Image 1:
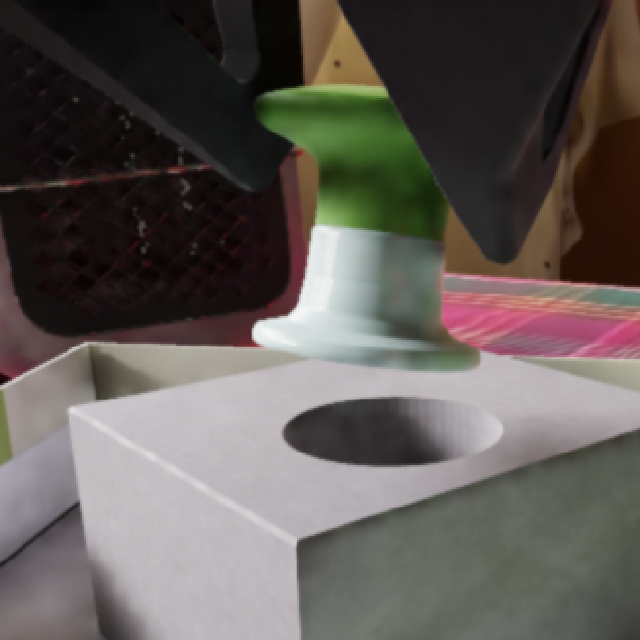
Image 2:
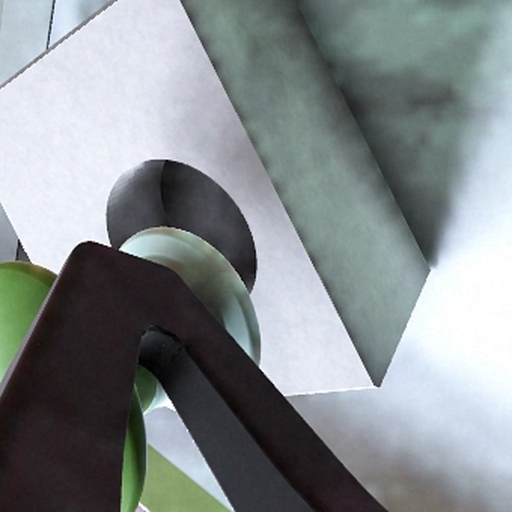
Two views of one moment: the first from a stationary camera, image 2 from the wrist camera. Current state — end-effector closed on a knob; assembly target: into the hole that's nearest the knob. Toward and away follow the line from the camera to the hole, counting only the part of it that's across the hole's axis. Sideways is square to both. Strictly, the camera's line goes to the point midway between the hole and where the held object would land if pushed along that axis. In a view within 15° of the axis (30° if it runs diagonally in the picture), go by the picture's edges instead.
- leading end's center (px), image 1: [366, 353]
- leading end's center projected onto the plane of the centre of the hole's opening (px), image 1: [369, 450]
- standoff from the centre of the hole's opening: 14.0 mm
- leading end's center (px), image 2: [180, 318]
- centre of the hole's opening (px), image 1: [392, 428]
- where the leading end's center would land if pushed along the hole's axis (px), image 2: [220, 278]
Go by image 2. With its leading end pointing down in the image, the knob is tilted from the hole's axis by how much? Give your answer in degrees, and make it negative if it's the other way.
10.8
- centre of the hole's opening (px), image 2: [175, 243]
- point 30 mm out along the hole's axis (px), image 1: [389, 224]
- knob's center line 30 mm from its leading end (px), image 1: [393, 122]
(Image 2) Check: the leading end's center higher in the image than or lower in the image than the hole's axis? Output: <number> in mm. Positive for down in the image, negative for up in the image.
10.3
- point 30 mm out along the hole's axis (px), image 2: [68, 328]
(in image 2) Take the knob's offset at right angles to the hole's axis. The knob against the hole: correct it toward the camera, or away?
away
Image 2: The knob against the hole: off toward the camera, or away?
toward the camera
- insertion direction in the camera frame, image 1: [0.01, 0.93, 0.36]
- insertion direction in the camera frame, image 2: [0.56, -0.30, 0.77]
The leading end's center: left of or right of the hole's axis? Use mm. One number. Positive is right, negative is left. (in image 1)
-3.5
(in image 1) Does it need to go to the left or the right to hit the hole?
right
